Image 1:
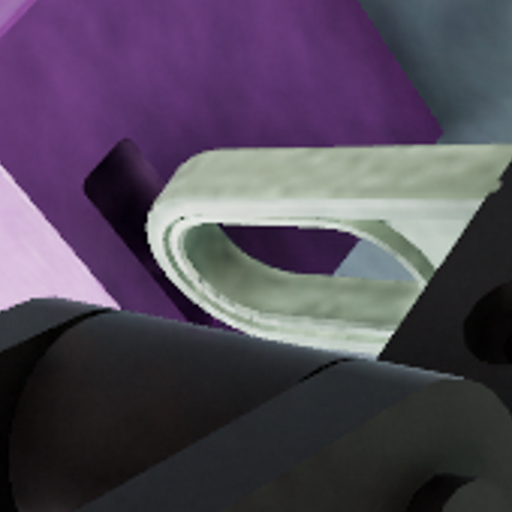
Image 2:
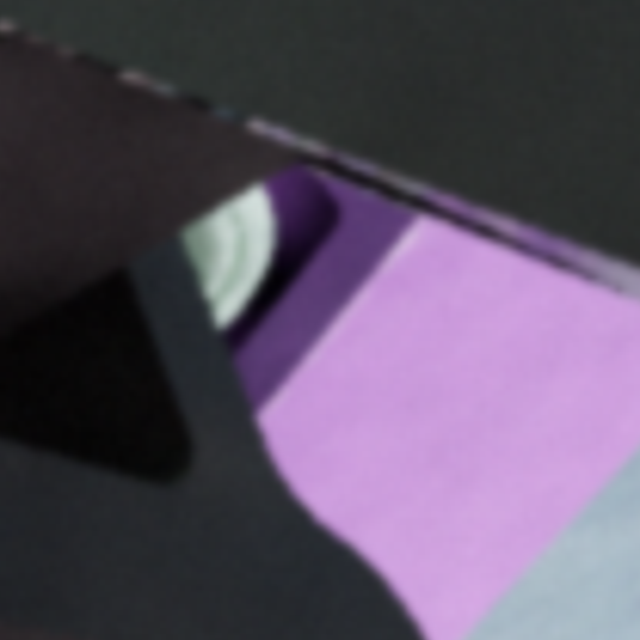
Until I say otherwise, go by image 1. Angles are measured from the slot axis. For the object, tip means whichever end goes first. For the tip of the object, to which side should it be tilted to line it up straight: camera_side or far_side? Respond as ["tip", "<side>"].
["tip", "far_side"]
